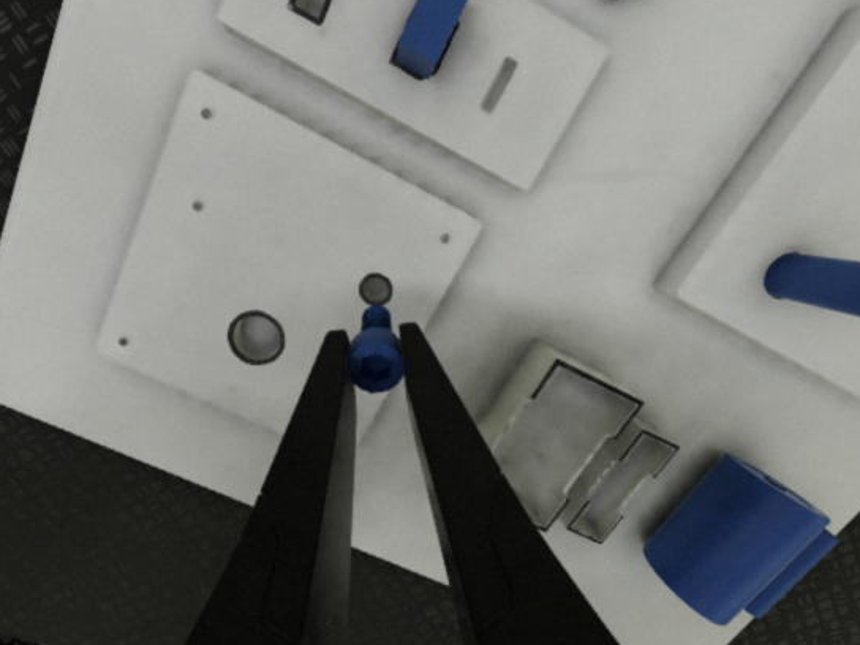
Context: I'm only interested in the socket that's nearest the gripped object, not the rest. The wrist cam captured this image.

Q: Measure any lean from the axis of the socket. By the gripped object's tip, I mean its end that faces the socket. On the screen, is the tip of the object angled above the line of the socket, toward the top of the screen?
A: Yes
